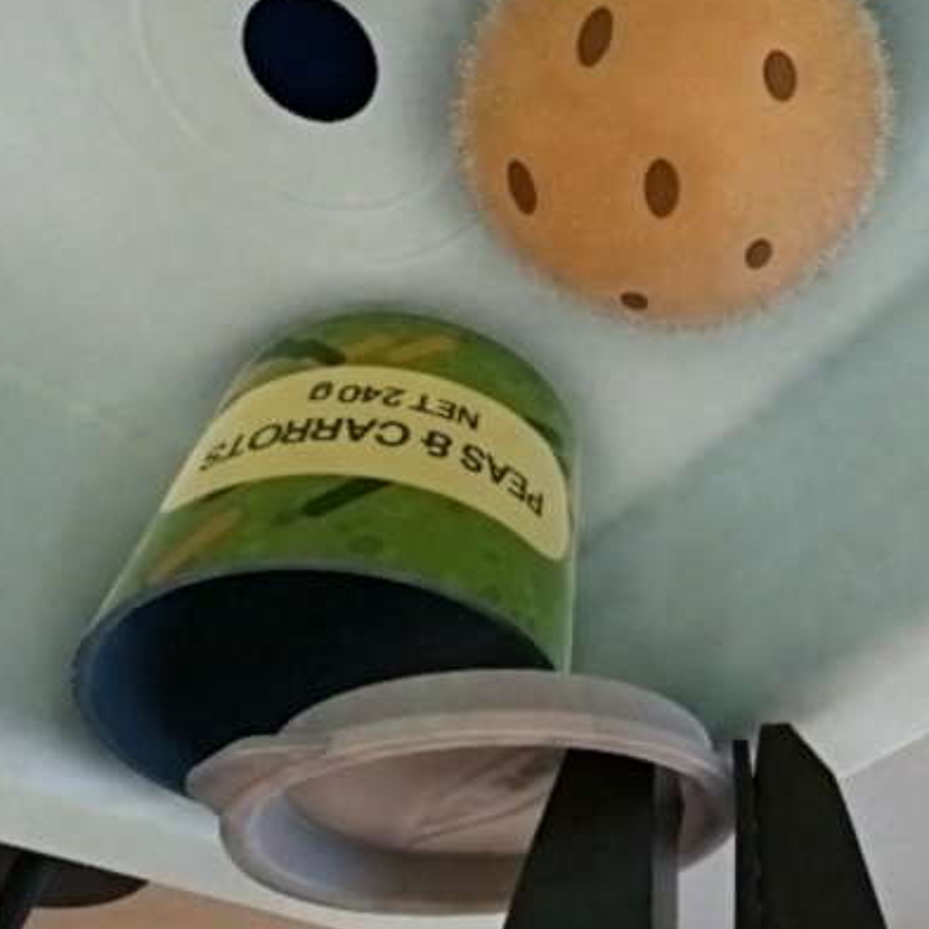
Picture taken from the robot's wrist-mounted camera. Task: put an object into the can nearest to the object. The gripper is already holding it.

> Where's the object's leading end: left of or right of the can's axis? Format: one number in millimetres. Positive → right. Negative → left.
23.0
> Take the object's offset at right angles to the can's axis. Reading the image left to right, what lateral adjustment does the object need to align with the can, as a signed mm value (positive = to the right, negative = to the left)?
-23.0 mm
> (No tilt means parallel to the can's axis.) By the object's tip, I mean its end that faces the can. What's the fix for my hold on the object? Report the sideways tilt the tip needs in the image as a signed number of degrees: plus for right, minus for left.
3°
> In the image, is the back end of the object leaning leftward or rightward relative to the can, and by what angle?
Rightward, 3°
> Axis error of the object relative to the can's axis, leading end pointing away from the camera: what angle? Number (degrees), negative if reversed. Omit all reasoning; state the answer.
-7
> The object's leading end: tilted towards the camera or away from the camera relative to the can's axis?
Towards
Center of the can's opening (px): (335, 716)
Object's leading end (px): (502, 770)
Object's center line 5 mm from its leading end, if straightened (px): (498, 805)
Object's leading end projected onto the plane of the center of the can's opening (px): (507, 719)
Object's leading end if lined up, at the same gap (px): (320, 769)
